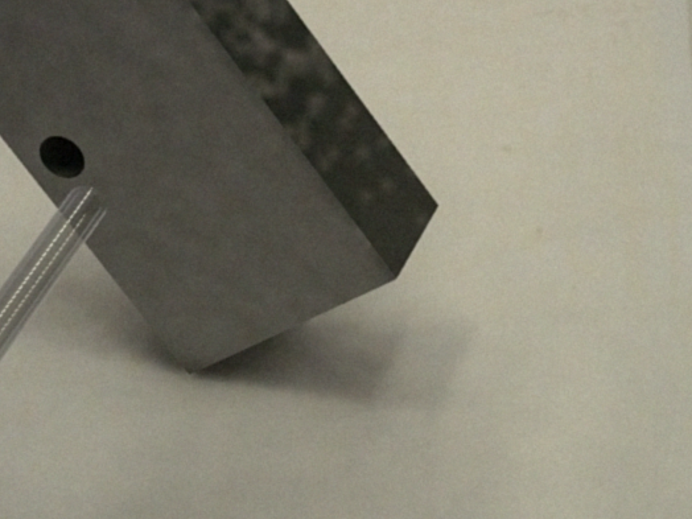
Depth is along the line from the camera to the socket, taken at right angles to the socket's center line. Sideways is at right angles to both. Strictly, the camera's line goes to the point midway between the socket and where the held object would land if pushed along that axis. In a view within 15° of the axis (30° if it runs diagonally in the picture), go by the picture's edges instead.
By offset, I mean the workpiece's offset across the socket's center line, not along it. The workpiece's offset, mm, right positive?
7.9 mm
